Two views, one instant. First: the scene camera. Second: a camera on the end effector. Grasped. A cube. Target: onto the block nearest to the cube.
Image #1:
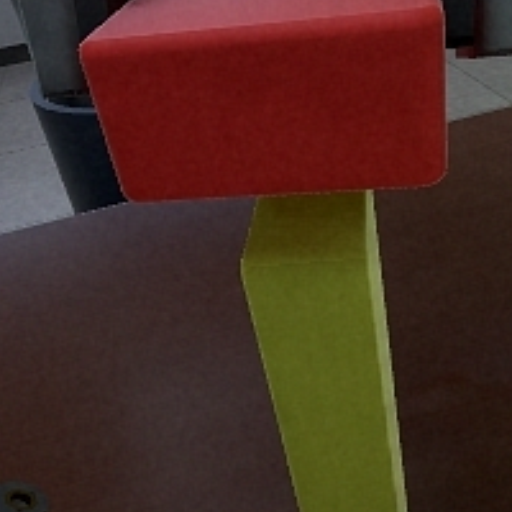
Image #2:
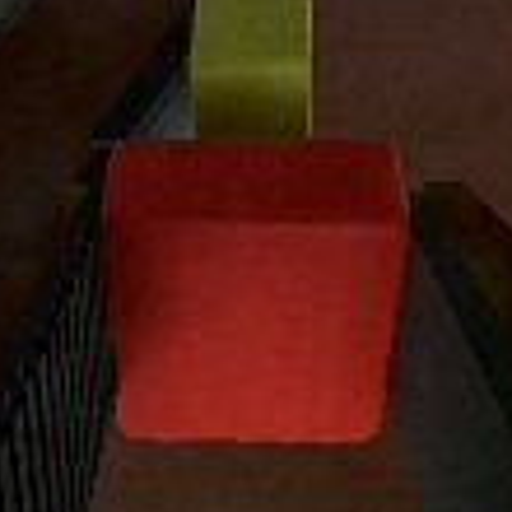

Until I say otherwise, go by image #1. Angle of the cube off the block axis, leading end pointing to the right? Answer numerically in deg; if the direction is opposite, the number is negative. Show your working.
Leading end at [296, 129]
10 mm back along its center line: [283, 35]
If it were straight, that would be at [282, 36]
The difference has a component of 1.0 px to the right
At about 10.18 px/mm, that's 1.0 / 10.18 = 0.1 mm
Its rear end leans asin(0.1 / 10) = 1° that way, so its leading end points to the left
=> -1

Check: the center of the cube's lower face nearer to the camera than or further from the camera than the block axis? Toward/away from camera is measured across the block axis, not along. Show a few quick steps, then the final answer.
Image #1: leading end at [296, 129], block at [310, 189]
Image #2: leading end at [250, 255], block at [251, 183]
Let g be the gap along the axis, d the offset away from image #1's camera, and s the offset to the right in image #1
s ≈ -0.5 mm
In image #1 it looks 6.6 mm out along the axis: 0.88 g + 0.48 d = 6.6
In image #2 it looks 7.8 mm out along the axis: 0.54 g - 0.83 d - 0.14 s = 7.8
Solving: g = 9.3 mm, d = -3.3 mm
=> Nearer

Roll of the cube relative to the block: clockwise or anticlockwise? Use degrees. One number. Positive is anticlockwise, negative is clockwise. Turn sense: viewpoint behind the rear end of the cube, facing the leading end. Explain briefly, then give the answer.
Across its leading end, its midline runs from [163, 138] to [439, 118]
Matched to the block, that would run from [162, 140] to [438, 116]
So it's rolled about 2° clockwise
=> -2

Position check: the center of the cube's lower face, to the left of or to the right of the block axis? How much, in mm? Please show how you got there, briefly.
Leading end at [296, 129], block at [310, 189]
Gap along the axis ≈ 9.3 mm
Pushed straight on, it lands at [308, 204]
Its miss has a component of 3.9 px to the left
Scale that way ≈ 8.66 px/mm
Offset = 3.9 / 8.66 = 0.5 mm
=> Left, 0.5 mm
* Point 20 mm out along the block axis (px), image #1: [284, 19]
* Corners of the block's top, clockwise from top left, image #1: [268, 142], [367, 133], [368, 254], [235, 263]
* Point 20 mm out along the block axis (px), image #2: [249, 291]
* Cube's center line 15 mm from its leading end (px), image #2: [251, 344]
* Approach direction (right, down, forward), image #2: [0.04, -0.77, 0.64]
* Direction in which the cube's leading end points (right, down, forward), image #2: [0.03, -0.77, 0.64]
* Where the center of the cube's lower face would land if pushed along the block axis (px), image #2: [251, 208]
